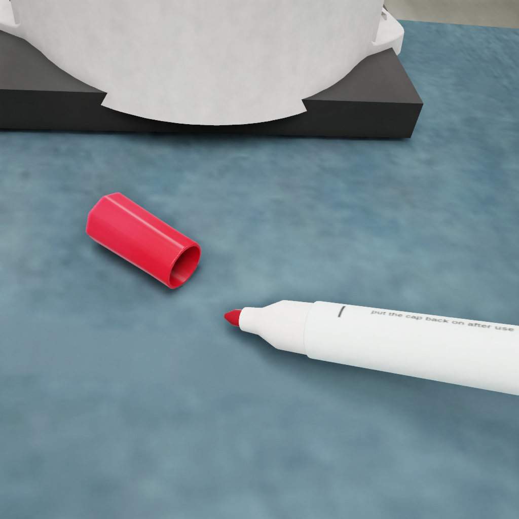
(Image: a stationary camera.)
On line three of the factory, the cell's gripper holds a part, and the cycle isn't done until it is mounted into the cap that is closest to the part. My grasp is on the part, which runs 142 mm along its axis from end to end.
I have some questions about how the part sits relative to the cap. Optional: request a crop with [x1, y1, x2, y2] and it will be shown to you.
[110, 200, 350, 440]
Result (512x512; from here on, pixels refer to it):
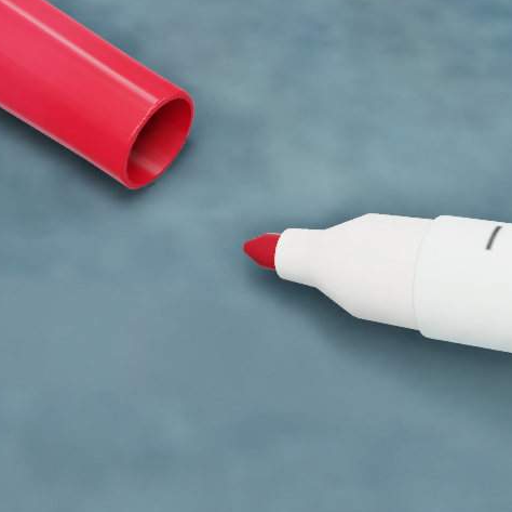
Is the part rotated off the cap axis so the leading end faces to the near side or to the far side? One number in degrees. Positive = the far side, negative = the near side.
13.2
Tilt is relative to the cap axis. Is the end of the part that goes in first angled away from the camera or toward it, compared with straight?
away
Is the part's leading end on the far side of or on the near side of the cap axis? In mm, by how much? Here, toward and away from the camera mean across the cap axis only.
near side, 0.7 mm
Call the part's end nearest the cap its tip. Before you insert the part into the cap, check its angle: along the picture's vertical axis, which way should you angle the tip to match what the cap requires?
Up
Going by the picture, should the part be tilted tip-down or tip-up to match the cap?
tip-up
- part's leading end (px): [246, 247]
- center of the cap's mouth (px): [159, 141]
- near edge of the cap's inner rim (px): [141, 128]
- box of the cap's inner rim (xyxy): [126, 98, 190, 183]
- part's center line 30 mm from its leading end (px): [466, 280]
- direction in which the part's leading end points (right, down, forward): [-0.89, -0.08, 0.45]
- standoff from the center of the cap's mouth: 19.0 mm
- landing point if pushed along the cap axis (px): [135, 174]
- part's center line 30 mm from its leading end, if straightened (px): [444, 376]
